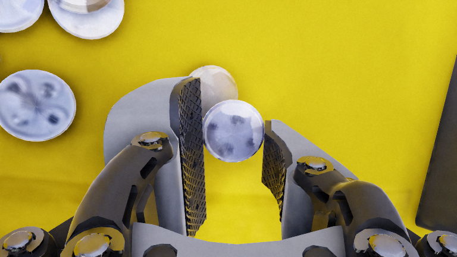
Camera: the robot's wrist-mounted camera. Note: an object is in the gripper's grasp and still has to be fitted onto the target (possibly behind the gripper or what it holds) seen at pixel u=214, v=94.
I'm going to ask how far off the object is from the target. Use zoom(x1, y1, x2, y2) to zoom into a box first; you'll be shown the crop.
zoom(140, 40, 340, 240)
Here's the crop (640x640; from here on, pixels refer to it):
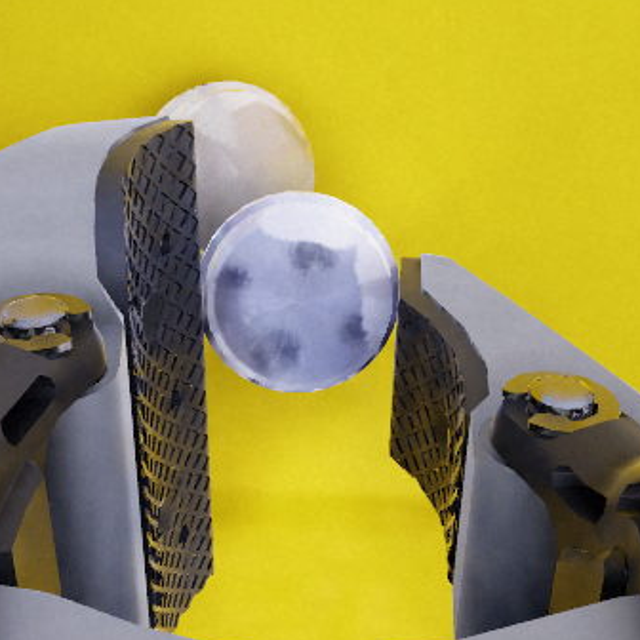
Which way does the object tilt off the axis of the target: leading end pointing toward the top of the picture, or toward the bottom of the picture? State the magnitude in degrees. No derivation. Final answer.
Up, 10°
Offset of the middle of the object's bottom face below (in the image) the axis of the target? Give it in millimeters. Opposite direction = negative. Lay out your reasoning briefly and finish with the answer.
Leading end at [297, 289], target at [239, 175]
Gap along the axis ≈ 13.1 mm
Pushed straight on, it lands at [259, 277]
Its miss has a component of 95.4 px toward the bottom of the picture
Scale that way ≈ 7.18 px/mm
Offset = 95.4 / 7.18 = 13.3 mm
=> 13.3
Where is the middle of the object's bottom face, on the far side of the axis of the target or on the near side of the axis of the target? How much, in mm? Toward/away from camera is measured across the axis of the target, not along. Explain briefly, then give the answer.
Leading end at [297, 289], target at [239, 175]
Gap along the axis ≈ 13.1 mm
Pushed straight on, it lands at [259, 277]
Its miss has a component of 40.7 px to the far side
Scale that way ≈ 6.66 px/mm
Offset = 40.7 / 6.66 = 6.1 mm
=> Far side, 6.1 mm
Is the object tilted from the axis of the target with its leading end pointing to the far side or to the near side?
Far side
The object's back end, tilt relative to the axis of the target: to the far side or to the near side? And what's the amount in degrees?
Near side, 20°
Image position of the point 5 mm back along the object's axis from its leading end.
[299, 299]
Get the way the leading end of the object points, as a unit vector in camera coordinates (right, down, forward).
[-0.02, -0.23, 0.97]
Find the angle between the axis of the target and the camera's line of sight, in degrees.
21°
